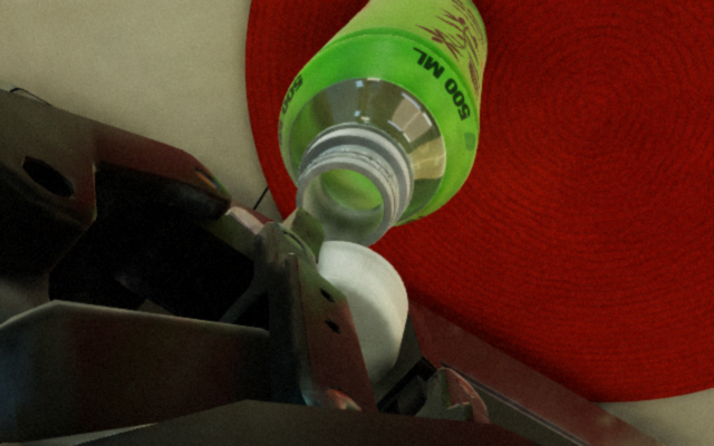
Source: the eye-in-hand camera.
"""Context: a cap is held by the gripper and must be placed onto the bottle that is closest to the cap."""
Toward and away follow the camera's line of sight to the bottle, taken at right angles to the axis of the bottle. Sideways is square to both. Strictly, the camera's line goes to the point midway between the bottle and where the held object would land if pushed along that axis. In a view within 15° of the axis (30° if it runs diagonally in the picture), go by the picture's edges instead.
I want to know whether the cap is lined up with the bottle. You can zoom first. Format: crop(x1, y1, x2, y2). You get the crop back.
crop(230, 100, 500, 370)
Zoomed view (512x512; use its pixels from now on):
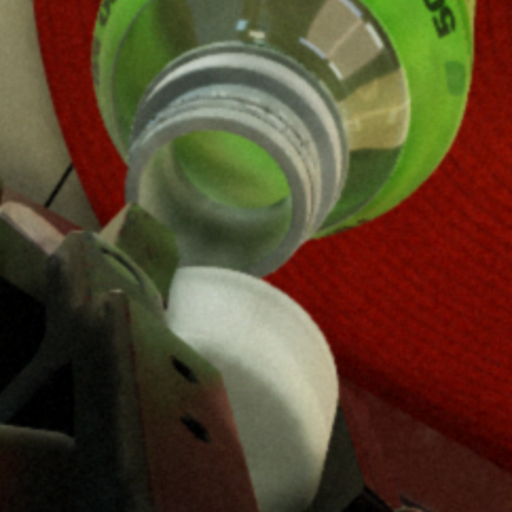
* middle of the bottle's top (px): [214, 203]
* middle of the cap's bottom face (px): [214, 374]
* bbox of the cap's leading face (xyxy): [92, 262, 339, 479]
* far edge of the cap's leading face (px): [173, 468]
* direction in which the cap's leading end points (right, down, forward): [0.17, -0.42, 0.89]
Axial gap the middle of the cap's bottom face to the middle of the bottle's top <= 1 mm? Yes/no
no
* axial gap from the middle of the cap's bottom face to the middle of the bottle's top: 28 mm
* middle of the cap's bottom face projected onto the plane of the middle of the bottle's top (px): [253, 268]
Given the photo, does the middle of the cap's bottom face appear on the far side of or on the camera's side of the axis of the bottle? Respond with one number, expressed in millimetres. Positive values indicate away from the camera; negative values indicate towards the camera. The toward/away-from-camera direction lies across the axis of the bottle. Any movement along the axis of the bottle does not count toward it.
7
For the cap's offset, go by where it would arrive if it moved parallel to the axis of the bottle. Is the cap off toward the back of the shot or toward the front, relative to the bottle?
Toward the back
